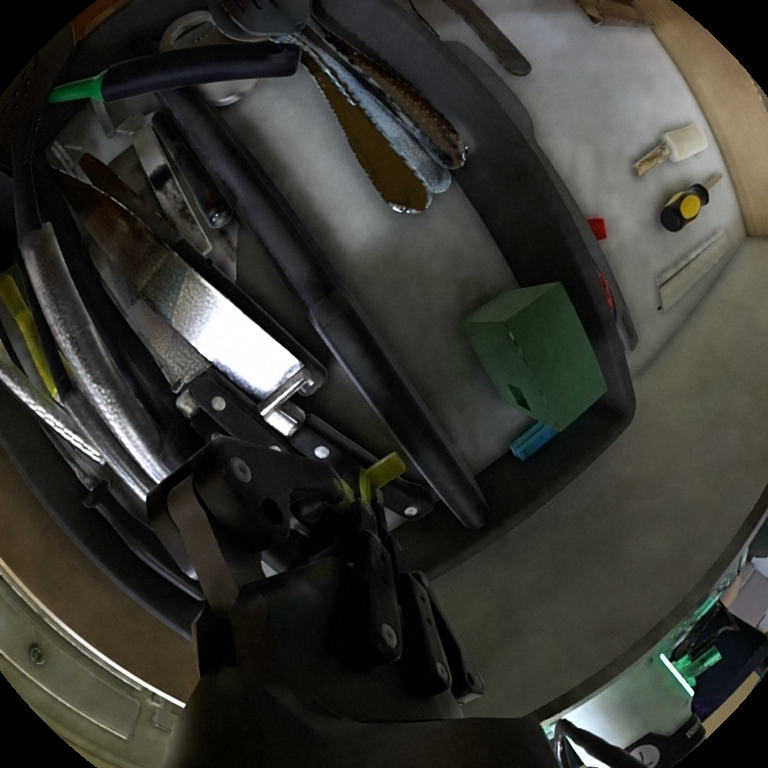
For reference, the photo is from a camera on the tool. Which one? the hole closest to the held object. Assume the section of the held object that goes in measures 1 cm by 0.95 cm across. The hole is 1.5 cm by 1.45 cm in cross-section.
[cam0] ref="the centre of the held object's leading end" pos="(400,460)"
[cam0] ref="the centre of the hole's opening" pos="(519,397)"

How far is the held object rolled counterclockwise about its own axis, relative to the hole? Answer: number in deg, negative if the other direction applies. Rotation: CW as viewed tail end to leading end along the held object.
14
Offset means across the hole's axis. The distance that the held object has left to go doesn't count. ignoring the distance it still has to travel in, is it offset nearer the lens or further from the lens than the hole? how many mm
nearer the lens, 5 mm
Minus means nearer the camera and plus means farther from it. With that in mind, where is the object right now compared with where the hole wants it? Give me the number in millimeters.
-5 mm
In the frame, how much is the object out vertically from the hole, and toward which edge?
8 mm, toward the top edge
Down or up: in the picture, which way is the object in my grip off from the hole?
up
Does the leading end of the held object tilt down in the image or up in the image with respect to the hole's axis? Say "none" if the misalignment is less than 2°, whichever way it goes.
none
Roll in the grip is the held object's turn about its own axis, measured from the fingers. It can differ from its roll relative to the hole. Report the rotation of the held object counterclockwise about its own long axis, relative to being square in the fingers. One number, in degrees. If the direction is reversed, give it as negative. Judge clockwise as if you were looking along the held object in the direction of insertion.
15
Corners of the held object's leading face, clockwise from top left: (395,450), (406,466), (406,470), (395,454)
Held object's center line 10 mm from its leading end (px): (383,471)
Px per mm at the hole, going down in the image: 2.0
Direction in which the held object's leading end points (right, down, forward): [0.83, -0.56, -0.03]
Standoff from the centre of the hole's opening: 66 mm
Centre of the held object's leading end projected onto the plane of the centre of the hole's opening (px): (511,381)
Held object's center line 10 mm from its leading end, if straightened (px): (383,471)
